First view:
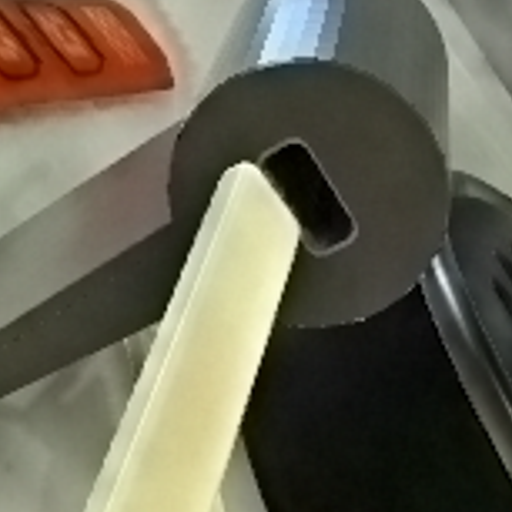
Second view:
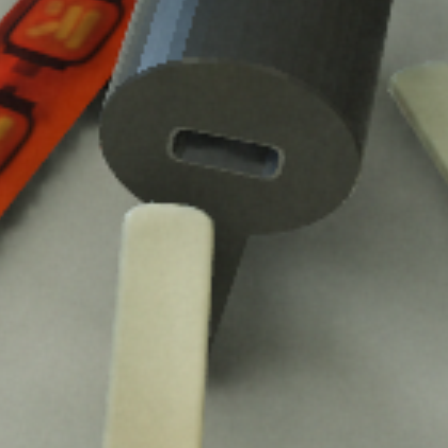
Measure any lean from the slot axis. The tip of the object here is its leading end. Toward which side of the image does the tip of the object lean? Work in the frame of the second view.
Left

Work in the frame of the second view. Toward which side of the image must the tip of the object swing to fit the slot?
Right

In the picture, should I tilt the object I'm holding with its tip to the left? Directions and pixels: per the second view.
No

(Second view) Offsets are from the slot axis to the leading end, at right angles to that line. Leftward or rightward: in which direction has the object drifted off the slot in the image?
Leftward

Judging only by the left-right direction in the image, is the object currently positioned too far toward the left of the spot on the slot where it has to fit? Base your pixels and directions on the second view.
Yes

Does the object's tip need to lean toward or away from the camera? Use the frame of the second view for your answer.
It needs to lean away from the camera.

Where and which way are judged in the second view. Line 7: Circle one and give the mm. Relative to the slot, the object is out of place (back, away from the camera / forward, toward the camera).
Back, away from the camera, 1.5 mm

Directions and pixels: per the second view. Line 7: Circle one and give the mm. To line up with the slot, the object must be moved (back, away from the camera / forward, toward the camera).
Forward, toward the camera, 1.5 mm

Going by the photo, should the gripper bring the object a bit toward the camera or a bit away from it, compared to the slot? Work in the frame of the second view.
A bit toward the camera, 1.5 mm.
